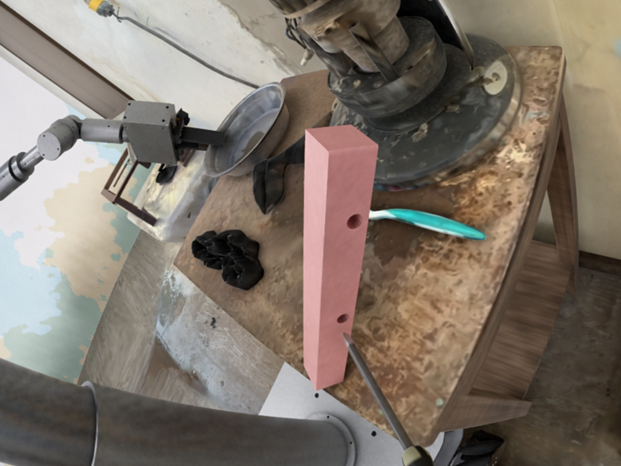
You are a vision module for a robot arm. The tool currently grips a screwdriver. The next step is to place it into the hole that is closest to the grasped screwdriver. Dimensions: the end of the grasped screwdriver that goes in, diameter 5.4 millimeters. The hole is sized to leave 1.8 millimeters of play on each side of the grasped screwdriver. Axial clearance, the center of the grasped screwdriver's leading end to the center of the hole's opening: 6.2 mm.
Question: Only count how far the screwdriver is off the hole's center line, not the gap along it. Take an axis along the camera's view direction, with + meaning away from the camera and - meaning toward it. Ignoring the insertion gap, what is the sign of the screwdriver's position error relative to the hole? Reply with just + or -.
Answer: +
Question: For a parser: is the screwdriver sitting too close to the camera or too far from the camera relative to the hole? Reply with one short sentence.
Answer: It is too far from the camera.
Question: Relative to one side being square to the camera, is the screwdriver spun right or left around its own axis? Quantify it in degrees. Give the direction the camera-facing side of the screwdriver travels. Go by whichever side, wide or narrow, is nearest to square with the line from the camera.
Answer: Unclear from this view: somewhere between 15° left and 36° right. I'd look again from closer, or from another side.
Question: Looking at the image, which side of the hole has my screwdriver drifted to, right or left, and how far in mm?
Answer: Left, 4.3 mm
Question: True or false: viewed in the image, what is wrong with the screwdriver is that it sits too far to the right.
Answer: False
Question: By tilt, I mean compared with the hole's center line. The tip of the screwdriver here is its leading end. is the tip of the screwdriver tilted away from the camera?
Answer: yes
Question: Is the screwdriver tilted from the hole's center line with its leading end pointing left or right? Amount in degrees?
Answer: right, 1°
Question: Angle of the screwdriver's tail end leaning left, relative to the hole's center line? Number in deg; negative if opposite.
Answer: 1
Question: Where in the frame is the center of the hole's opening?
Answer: (343, 318)
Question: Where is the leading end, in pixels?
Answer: (343, 332)
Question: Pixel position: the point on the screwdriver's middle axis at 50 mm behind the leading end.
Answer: (375, 389)
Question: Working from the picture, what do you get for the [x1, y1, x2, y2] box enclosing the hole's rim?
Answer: [336, 313, 349, 323]
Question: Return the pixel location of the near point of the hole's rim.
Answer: (341, 315)
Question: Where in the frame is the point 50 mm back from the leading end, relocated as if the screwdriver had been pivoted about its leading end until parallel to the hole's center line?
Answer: (381, 396)
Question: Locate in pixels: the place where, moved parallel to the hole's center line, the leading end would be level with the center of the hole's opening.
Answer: (339, 325)
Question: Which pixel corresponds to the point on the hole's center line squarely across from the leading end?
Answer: (347, 325)
